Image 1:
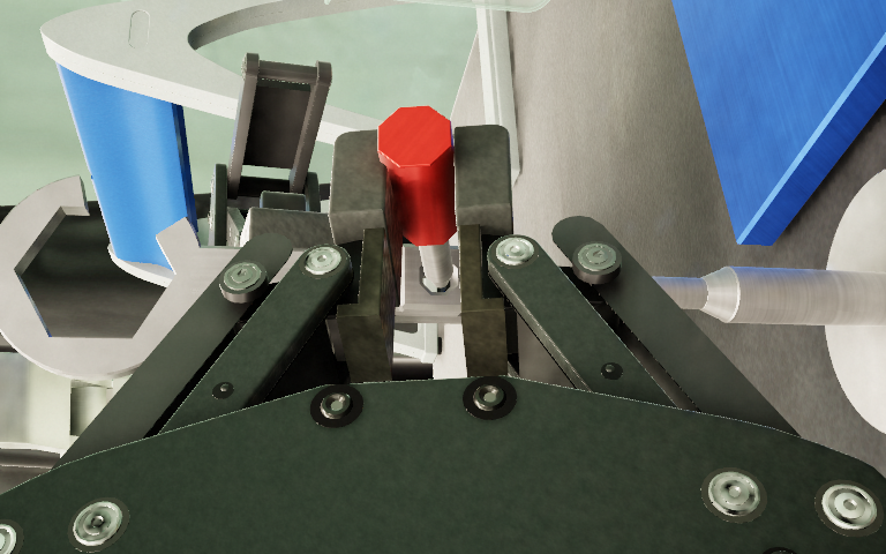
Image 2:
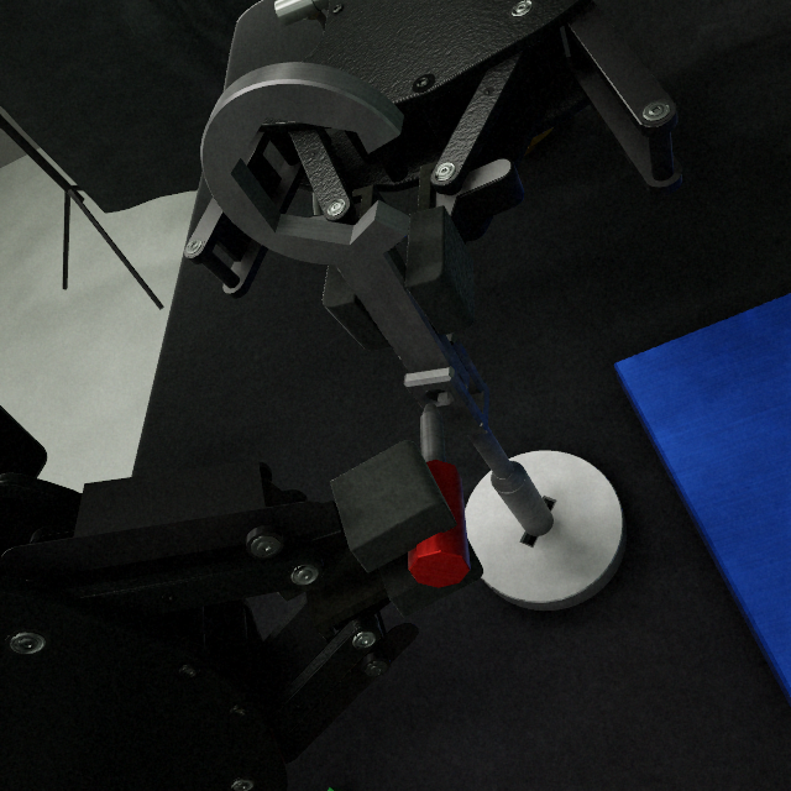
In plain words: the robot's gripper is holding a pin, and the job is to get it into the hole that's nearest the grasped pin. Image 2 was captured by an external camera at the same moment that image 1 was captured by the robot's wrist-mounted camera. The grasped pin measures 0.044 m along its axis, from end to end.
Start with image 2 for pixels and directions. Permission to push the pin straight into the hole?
No. Swing the pin's tail end 6 degrees left and 20 degrees away from the camera, pivoting on its leading end. Move the pin 0.0014 m right and 0.0006 m toward the camera. Then guide it straight in.
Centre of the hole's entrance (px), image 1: (438, 276)
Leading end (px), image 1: (440, 281)
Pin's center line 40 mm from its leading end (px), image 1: (417, 150)
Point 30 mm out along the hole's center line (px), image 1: (477, 227)
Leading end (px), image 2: (430, 407)
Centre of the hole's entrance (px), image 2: (437, 397)
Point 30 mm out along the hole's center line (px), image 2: (425, 523)
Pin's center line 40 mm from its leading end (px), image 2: (438, 553)
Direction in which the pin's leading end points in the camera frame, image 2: [0.01, -0.64, 0.77]
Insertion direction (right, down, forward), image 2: [0.12, -0.85, 0.51]
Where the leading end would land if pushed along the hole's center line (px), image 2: (431, 398)
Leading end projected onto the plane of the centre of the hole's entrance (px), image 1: (438, 284)
